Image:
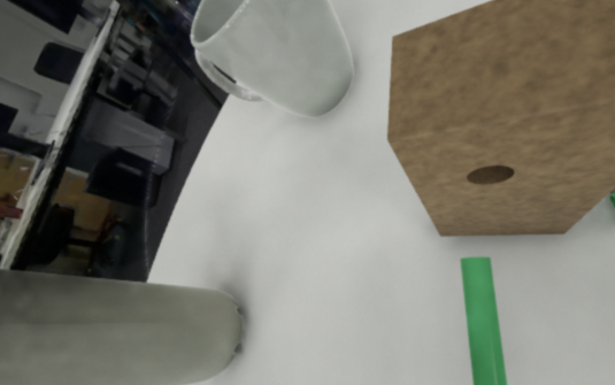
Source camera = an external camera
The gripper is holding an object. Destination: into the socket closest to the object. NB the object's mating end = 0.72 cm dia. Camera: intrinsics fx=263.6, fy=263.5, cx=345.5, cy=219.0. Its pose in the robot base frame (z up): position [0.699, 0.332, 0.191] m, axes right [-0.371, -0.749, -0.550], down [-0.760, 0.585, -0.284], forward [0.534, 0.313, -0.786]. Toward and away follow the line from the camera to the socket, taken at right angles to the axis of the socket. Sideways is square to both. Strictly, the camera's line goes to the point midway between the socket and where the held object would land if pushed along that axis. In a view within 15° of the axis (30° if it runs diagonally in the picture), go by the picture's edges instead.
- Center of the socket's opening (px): (489, 175)
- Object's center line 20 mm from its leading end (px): (484, 341)
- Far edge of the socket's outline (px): (489, 184)
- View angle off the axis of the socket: 65°
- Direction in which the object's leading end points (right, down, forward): [0.00, -0.97, 0.25]
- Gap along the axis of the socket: 22 mm
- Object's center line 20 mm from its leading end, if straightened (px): (479, 341)
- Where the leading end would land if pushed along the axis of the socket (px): (470, 181)
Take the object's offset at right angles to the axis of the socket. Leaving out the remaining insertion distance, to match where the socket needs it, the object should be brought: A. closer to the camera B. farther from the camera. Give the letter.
A
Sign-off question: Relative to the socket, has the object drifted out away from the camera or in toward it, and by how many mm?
Out away from the camera, 2 mm
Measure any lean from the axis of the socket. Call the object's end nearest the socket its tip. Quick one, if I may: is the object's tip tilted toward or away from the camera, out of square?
Toward
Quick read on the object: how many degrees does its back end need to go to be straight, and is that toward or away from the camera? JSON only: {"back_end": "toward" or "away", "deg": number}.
{"back_end": "toward", "deg": 4}
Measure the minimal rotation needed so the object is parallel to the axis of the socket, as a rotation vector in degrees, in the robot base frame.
[2, 4, -3]
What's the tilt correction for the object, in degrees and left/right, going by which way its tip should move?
4° right
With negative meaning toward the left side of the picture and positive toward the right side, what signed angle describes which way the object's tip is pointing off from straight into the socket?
-4°
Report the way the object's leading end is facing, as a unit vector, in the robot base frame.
[0.87, -0.49, 0.07]
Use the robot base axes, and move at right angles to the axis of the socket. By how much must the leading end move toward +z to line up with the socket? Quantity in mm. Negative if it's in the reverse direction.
+2
